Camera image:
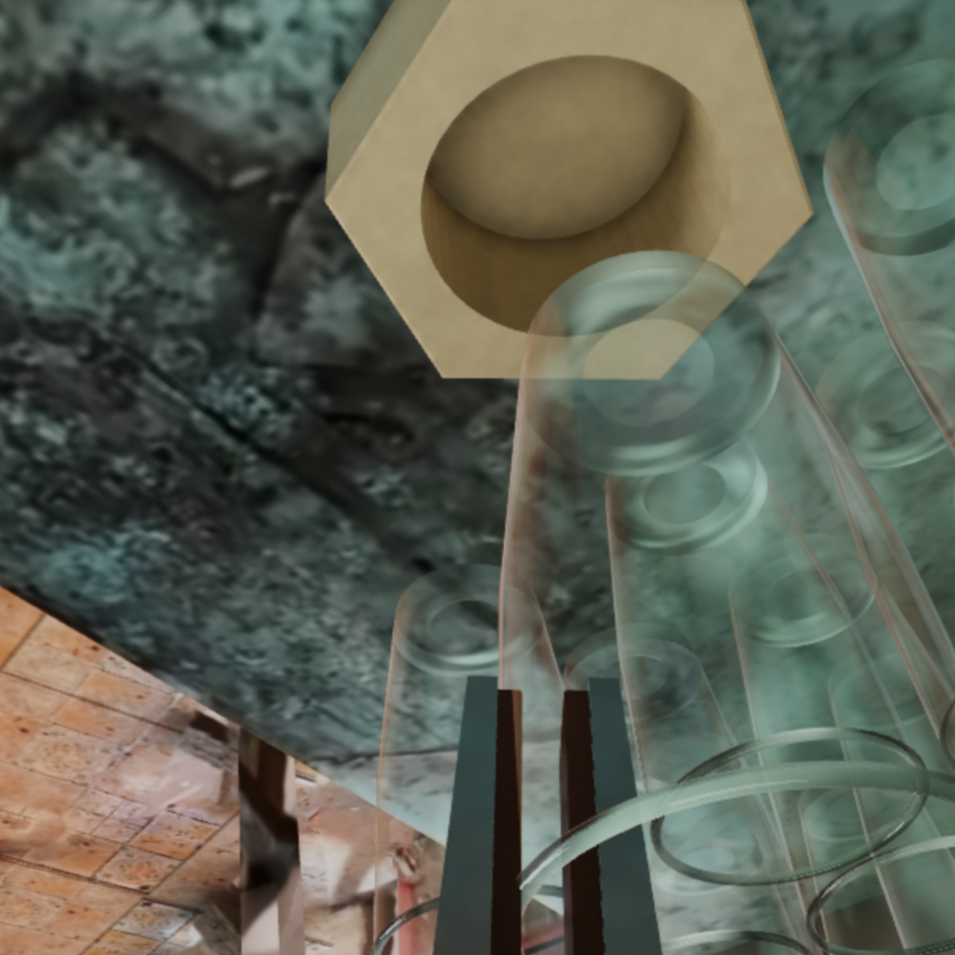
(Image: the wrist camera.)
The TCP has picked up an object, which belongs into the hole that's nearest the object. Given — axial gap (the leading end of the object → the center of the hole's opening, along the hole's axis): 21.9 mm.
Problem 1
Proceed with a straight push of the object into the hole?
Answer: No. Tilt the object's rear end 3 degrees to the right, pivoting on its leading end. Move the object 4 mm to the left and 21 mm nearer to the camera. Then slide it straight in.
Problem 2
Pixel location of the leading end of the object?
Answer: [643, 355]
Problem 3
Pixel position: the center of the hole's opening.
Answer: [576, 208]
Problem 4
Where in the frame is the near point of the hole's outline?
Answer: [530, 65]
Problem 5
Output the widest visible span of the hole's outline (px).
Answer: 316
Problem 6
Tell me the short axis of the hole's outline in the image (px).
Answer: 274
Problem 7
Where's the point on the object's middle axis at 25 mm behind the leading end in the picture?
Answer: [664, 443]
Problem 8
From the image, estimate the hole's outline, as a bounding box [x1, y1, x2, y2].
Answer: [420, 54, 730, 336]
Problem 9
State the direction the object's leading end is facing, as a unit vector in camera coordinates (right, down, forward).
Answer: [-0.04, -0.63, 0.77]
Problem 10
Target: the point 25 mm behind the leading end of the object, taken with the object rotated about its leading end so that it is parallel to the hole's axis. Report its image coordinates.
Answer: [672, 442]
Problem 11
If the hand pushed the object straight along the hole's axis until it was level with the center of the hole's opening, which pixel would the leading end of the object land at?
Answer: [622, 291]
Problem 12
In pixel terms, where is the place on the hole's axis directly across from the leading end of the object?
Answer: [595, 269]
